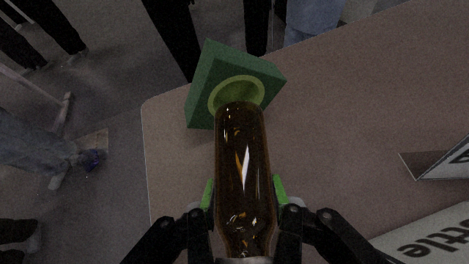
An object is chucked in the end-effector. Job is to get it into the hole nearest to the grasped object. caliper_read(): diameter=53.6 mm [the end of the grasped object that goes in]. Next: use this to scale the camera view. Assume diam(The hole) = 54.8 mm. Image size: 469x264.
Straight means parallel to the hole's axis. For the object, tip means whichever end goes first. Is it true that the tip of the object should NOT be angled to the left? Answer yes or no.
no

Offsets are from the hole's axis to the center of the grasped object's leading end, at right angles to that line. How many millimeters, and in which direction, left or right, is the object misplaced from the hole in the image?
3.2 mm, left

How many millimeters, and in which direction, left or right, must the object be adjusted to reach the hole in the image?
3.2 mm, right

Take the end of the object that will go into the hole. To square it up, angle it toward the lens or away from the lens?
Away from the lens

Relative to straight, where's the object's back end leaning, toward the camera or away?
It's leaning away from the camera.

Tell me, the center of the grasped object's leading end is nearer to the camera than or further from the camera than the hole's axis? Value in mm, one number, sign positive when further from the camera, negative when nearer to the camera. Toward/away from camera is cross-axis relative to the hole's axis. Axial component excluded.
1.9
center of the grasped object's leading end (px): (238, 112)
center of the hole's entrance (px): (236, 100)
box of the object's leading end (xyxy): [216, 99, 260, 121]
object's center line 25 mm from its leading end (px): (240, 133)
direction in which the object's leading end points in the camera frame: [-0.05, -0.92, 0.39]
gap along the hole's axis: 14.2 mm
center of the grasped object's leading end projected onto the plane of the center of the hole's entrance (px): (234, 103)
